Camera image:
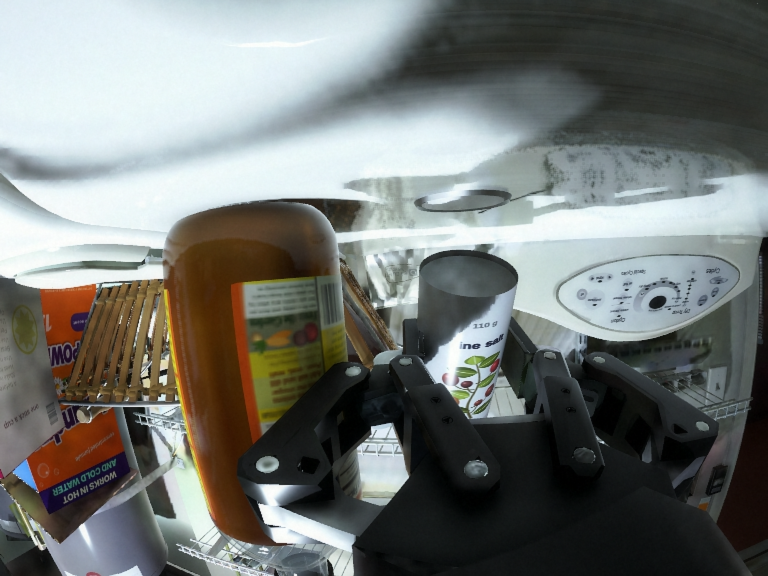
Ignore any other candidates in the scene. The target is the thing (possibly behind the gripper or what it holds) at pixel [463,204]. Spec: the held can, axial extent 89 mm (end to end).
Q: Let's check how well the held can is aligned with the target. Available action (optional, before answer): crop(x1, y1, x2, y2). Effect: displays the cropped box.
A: crop(270, 150, 650, 530)
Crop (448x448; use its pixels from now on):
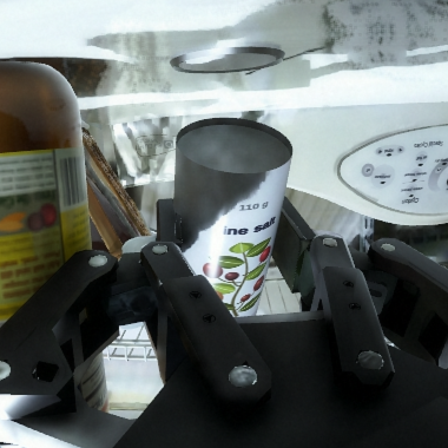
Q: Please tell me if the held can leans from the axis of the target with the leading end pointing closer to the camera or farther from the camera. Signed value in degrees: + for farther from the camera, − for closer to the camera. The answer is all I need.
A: -27
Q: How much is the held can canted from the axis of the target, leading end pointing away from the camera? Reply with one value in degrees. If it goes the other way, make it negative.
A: -27
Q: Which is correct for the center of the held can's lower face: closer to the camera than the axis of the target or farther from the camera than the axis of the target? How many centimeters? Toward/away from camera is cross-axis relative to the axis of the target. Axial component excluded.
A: Unclear from this view: probably between 0.80 cm closer and 0.30 cm farther. I'd look again from closer, or from another side.
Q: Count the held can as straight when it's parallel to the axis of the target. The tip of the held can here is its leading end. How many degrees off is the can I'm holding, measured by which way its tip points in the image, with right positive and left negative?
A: 8°
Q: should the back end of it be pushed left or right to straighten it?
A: right
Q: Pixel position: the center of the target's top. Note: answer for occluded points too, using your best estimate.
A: (227, 63)
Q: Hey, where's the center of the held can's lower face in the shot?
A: (234, 142)
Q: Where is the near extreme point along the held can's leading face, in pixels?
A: (231, 172)
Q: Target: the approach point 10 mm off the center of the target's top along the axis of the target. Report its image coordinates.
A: (230, 92)
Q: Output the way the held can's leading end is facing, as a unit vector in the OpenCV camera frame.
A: [-0.02, -0.86, -0.51]
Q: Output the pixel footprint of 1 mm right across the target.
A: 2.9
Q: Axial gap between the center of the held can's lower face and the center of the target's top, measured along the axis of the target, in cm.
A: 2.71 cm
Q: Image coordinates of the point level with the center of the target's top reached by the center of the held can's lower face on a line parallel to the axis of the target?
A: (228, 63)
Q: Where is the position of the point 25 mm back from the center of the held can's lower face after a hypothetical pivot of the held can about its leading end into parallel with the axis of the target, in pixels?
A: (238, 214)
